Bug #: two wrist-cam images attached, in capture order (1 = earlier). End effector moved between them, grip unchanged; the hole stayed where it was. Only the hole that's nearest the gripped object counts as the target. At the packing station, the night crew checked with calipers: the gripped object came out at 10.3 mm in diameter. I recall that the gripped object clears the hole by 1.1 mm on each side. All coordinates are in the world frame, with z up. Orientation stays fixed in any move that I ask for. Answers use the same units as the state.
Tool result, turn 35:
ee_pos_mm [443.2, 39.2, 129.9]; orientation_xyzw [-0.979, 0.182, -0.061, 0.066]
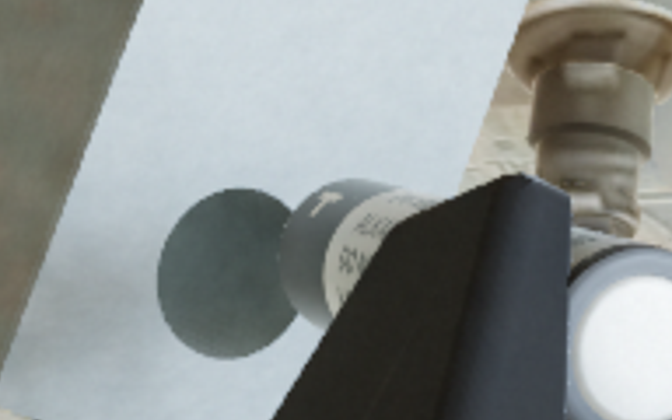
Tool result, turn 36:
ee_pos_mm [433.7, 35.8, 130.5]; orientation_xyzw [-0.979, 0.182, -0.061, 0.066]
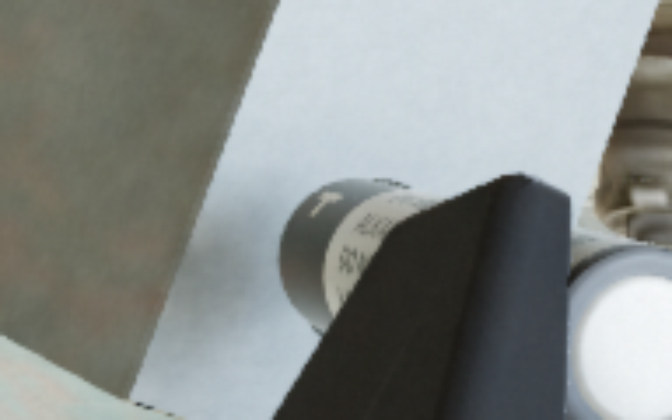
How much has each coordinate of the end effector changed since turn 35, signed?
[-9.5, -3.4, 0.6]

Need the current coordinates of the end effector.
[433.7, 35.8, 130.5]
